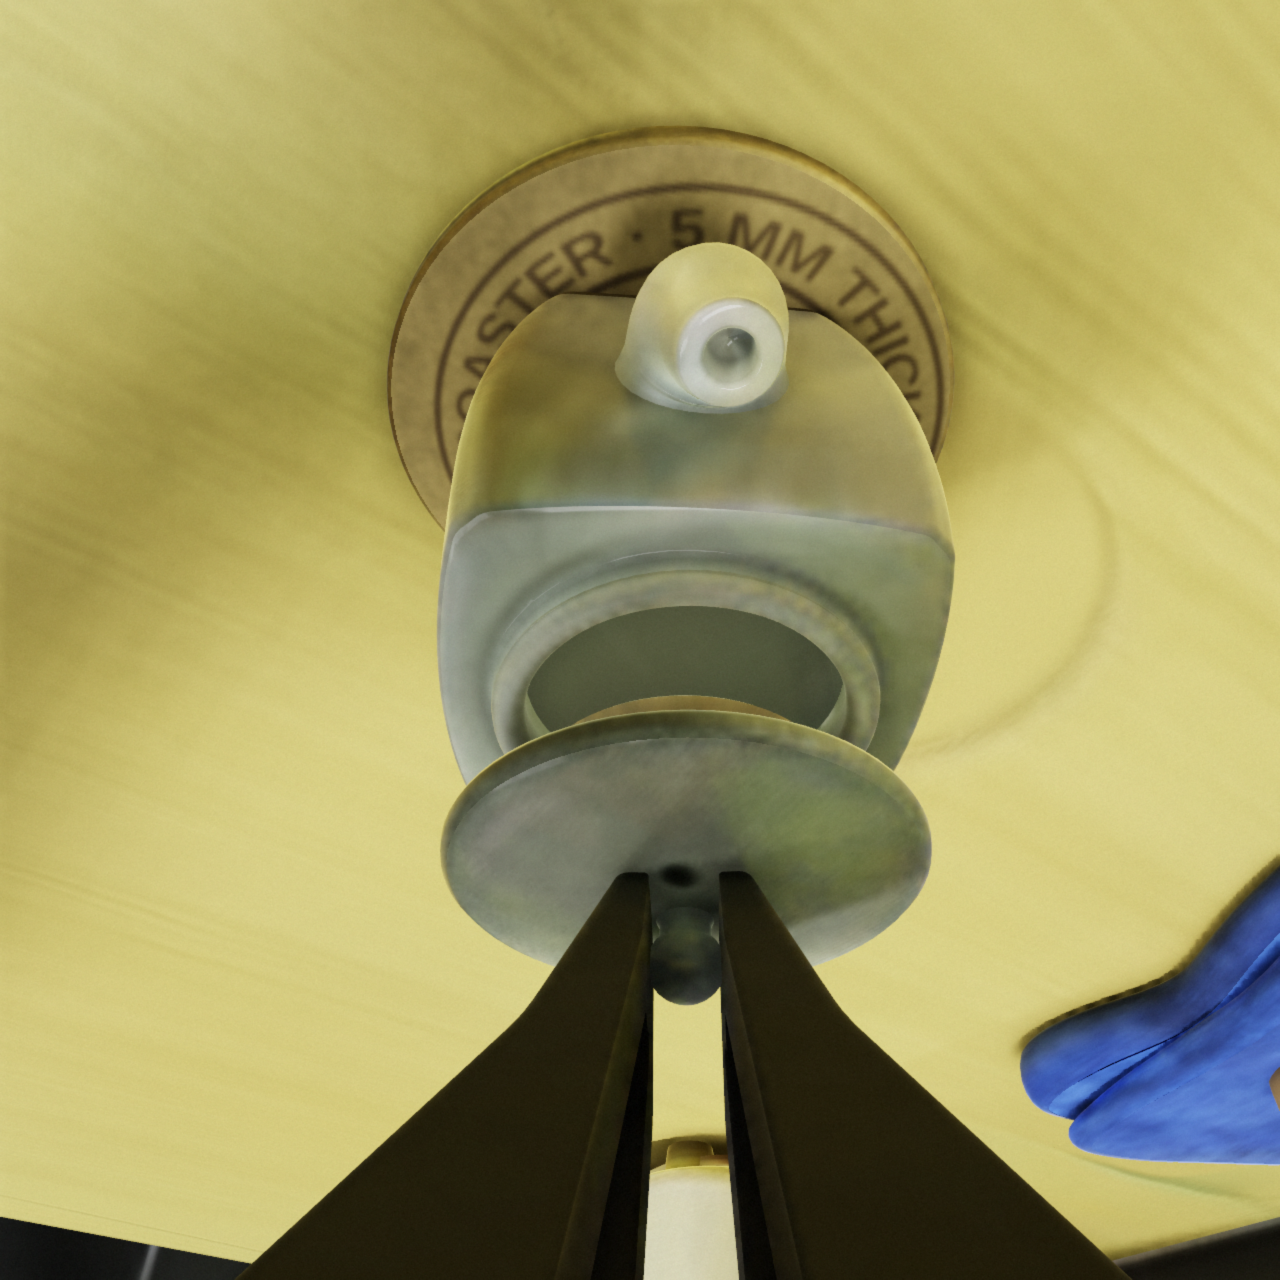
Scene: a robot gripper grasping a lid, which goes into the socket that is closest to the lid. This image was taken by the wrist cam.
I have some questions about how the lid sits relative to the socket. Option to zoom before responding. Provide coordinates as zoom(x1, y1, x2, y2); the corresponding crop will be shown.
zoom(350, 510, 1000, 1160)
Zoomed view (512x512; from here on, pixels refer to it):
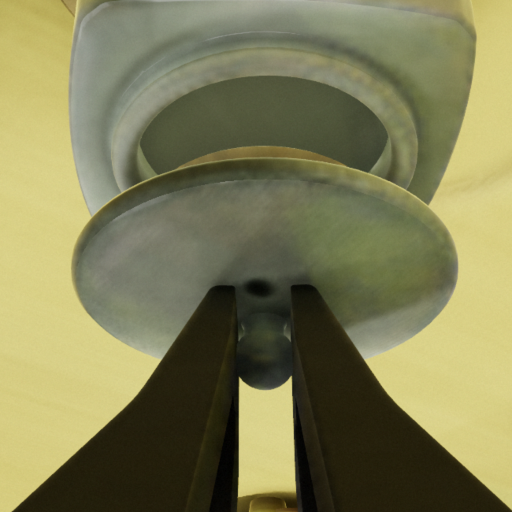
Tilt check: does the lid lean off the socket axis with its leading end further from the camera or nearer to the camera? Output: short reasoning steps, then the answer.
Leading end at [262, 219]
20 mm back along its center line: [264, 339]
If it were straight, that would be at [265, 337]
The difference has a component of 2.5 px further from the camera
At about 3.66 px/mm, that's 2.5 / 3.66 = 0.7 mm
Its back end leans asin(0.7 / 20) = 2° that way, so its leading end points nearer to the camera
Answer: nearer
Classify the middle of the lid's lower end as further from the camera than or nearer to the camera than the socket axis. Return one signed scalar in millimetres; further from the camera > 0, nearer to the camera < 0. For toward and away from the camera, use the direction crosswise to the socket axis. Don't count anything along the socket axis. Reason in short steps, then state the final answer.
Leading end at [262, 219], socket at [264, 172]
Gap along the axis ≈ 6.7 mm
Pushed straight in, it lands at [261, 185]
Its miss has a component of 12.9 px further from the camera
Scale that way ≈ 4.03 px/mm
Offset = 12.9 / 4.03 = 3.2 mm
Answer: 3.2
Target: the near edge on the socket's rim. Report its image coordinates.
[262, 77]
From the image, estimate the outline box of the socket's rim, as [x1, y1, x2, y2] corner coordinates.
[134, 79, 395, 247]
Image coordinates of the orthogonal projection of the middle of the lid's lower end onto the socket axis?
[265, 206]
